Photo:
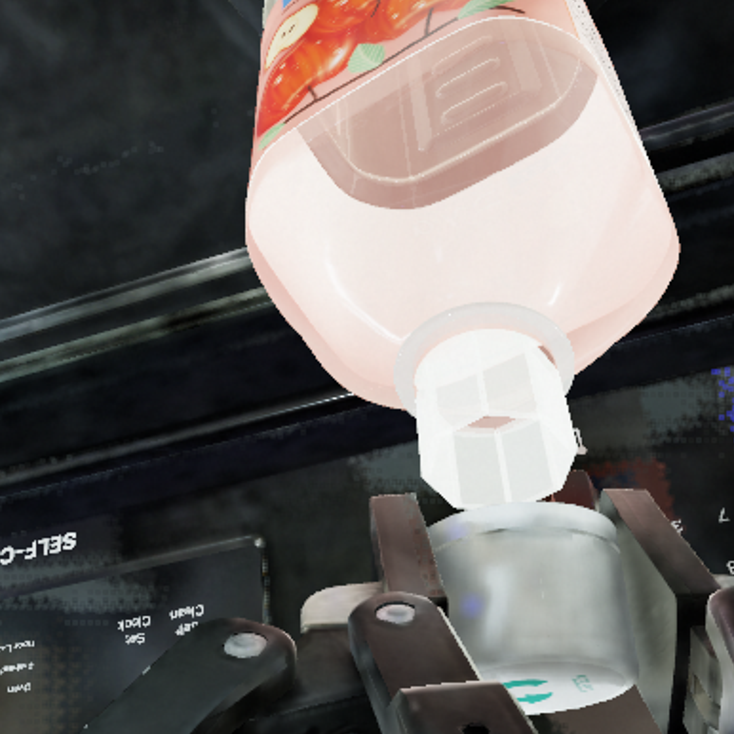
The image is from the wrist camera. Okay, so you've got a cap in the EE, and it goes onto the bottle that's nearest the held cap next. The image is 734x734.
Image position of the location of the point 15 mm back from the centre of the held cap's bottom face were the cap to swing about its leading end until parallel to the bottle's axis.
(527, 623)

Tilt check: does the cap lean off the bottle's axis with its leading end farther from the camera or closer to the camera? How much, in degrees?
15° closer

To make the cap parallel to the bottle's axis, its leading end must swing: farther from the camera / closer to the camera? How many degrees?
15° farther

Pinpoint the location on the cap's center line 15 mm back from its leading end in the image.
(526, 635)

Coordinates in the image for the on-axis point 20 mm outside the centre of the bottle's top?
(513, 558)

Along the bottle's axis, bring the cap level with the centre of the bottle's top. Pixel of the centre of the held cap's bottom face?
(499, 462)

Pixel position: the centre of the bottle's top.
(497, 463)

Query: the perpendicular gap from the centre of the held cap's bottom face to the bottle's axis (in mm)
0
